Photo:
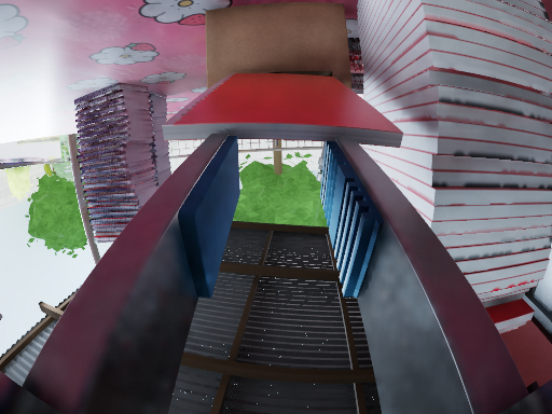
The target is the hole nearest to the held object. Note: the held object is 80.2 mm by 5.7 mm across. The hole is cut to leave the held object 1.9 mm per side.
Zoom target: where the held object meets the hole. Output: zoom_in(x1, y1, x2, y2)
zoom_in(160, 0, 380, 220)
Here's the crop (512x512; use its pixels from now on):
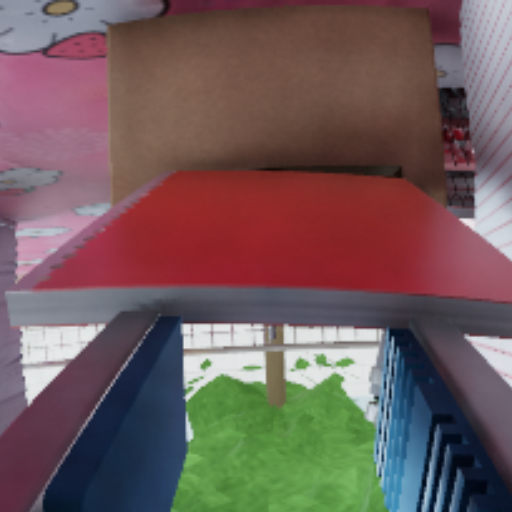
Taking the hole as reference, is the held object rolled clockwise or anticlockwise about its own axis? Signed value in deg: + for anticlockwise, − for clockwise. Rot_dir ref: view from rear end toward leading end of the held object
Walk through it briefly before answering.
Across its leading end, its midline runs from (163, 179) to (404, 186)
Matched to the hole, that would run from (164, 188) to (404, 177)
So it's rolled about 5° clockwise
So: -5
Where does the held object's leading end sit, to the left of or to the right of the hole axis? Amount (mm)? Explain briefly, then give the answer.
Leading end at (284, 179), hole at (279, 180)
Gap along the axis ≈ 3.5 mm
Pushed straight in, it lands at (284, 181)
Its miss has a component of 4.7 px to the right
Scale that way ≈ 2.99 px/mm
Offset = 4.7 / 2.99 = 1.6 mm
So: Right, 1.6 mm
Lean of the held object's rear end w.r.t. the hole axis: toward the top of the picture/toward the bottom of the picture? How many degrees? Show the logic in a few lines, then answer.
Leading end at (284, 179)
50 mm back along its center line: (285, 205)
If it were straight, that would be at (285, 139)
The difference has a component of 63.3 px toward the bottom of the picture
At about 3.72 px/mm, that's 63.3 / 3.72 = 17.0 mm
Its rear end leans asin(17.0 / 50) = 20° that way, so its leading end points toward the top of the picture
So: Down, 20°
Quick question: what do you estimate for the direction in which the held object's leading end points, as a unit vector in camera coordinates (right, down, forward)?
[0.01, -0.59, 0.81]
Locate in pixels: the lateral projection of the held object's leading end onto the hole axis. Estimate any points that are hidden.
(279, 178)
